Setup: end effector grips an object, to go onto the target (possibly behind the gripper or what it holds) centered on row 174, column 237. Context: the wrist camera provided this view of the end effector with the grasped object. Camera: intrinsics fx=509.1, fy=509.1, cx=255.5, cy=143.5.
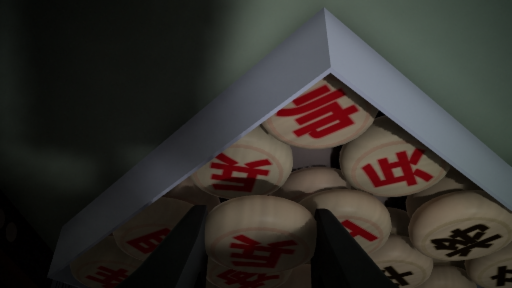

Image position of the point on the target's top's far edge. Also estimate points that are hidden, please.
(237, 203)

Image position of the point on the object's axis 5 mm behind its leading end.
(260, 240)

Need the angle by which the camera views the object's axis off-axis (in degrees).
60

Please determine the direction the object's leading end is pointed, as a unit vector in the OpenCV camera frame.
[0.02, -0.78, 0.63]

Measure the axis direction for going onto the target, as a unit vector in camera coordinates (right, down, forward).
[0.02, -0.76, 0.64]

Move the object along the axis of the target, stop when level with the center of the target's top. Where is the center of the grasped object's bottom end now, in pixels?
(261, 180)

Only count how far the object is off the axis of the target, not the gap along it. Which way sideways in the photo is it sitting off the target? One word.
right

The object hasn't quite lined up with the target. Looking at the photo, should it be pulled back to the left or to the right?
It should be pulled back to the left.

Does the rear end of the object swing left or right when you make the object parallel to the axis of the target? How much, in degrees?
0°

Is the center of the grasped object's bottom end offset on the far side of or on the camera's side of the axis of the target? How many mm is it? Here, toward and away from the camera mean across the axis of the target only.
2.4 mm to the far side

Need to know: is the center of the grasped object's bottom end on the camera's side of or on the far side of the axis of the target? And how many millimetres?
2.4 mm to the far side

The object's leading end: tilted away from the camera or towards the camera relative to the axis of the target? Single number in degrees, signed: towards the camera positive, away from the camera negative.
1

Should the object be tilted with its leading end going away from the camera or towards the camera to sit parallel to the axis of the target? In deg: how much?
1° away
